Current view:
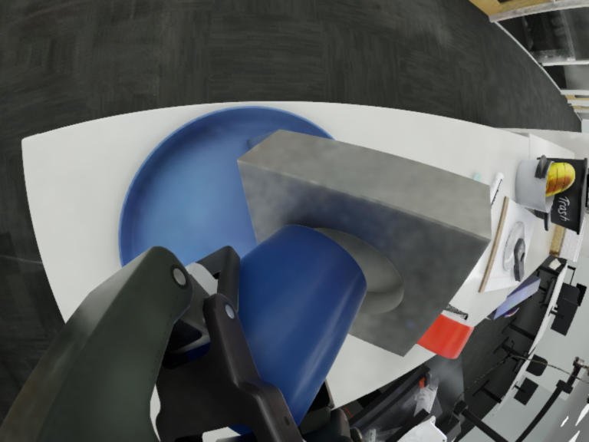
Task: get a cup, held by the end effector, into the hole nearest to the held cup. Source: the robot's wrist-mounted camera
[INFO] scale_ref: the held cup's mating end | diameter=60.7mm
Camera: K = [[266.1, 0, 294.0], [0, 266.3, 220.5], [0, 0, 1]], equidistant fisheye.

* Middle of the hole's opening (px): [343, 276]
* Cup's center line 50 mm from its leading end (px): [258, 341]
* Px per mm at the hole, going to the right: 1.9
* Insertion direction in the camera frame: [0.52, -0.62, 0.59]
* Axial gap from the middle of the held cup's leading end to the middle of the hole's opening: 2.5 mm
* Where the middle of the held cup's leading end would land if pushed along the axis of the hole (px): [321, 262]

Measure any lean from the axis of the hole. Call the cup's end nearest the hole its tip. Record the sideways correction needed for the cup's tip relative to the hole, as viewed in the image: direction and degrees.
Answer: Left, 4°

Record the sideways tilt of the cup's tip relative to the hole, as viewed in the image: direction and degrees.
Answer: Right, 4°

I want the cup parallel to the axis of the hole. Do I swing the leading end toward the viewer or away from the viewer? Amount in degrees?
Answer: Away, 3°

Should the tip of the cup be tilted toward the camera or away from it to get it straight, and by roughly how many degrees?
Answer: Away from the camera, 3°
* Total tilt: 5°
